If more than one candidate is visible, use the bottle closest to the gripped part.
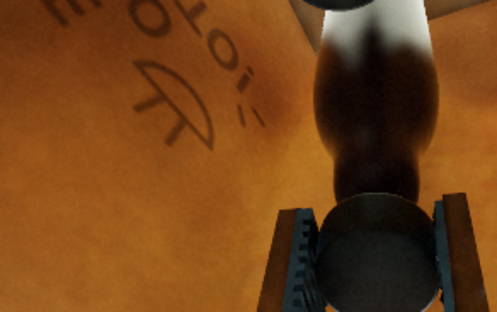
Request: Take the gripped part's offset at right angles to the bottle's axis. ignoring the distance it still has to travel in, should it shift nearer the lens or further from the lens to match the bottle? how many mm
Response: further from the lens, 4.5 mm
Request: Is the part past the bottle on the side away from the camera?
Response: No
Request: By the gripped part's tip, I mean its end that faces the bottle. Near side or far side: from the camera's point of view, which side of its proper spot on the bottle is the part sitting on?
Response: Near side
